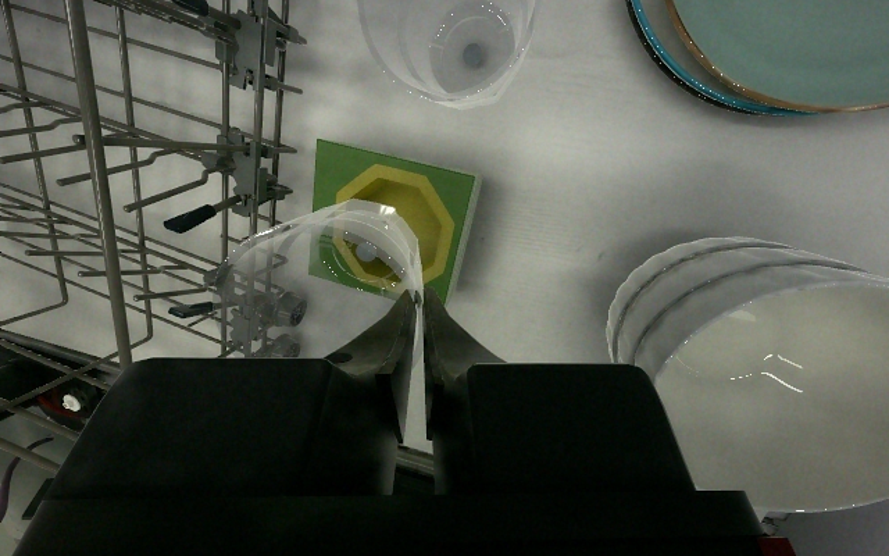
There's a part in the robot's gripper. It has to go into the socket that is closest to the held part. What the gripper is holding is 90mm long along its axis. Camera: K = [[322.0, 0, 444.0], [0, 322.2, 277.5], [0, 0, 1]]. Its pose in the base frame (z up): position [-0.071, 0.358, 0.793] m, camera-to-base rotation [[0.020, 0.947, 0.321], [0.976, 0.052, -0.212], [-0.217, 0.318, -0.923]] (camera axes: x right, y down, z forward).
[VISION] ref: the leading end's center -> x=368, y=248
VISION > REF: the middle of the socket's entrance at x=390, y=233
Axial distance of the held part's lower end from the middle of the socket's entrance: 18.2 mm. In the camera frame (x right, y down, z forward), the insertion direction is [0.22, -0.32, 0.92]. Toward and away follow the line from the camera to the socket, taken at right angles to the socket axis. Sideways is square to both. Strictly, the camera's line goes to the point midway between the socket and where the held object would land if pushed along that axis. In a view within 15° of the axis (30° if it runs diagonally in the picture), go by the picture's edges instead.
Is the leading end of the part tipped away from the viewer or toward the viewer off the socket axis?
Away

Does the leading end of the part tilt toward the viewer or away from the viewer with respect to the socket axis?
Away

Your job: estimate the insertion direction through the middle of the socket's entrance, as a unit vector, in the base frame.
[0.00, 0.00, -1.00]

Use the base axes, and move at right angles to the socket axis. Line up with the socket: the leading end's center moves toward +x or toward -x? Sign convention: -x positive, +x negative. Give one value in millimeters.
7.0

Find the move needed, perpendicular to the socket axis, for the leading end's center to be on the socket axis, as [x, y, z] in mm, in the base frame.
[-7.0, 8.6, 0.0]

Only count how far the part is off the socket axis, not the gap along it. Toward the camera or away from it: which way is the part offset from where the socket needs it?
Away

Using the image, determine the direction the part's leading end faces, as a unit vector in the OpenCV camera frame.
[-0.01, -0.43, 0.90]

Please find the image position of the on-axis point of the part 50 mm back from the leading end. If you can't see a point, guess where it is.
x=348, y=282

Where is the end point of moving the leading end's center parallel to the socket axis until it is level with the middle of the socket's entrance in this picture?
x=379, y=242

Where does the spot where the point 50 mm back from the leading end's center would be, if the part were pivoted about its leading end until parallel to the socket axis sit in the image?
x=325, y=271

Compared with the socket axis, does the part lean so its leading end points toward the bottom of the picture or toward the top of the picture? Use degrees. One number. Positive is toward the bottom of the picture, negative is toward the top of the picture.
-11.5

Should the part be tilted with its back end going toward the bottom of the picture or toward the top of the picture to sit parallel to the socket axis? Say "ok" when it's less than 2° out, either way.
Up

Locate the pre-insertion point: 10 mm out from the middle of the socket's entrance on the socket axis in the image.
x=384, y=235

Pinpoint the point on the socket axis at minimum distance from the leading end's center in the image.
x=379, y=238

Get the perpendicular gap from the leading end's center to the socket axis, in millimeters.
11.1 mm
